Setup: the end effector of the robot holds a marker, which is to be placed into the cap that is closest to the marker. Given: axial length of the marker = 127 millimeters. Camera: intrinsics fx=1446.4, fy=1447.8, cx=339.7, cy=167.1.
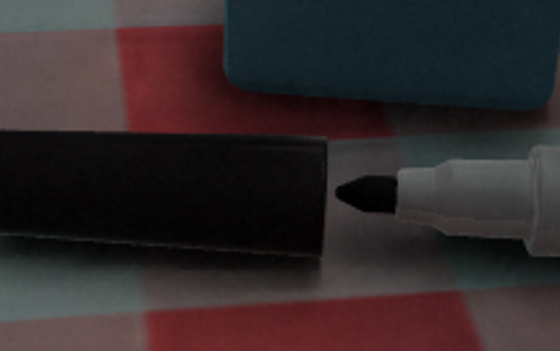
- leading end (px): [335, 192]
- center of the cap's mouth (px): [325, 196]
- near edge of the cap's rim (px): [325, 196]
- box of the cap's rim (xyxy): [323, 155, 327, 237]
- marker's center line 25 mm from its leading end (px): [520, 199]
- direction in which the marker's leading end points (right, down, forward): [-1.00, -0.04, -0.01]
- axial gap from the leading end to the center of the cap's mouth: 1.3 mm
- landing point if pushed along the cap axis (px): [326, 191]
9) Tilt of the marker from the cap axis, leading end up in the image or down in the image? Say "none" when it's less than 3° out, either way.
none
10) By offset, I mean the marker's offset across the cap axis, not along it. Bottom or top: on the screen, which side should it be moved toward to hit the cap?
bottom
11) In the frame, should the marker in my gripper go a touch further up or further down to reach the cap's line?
down
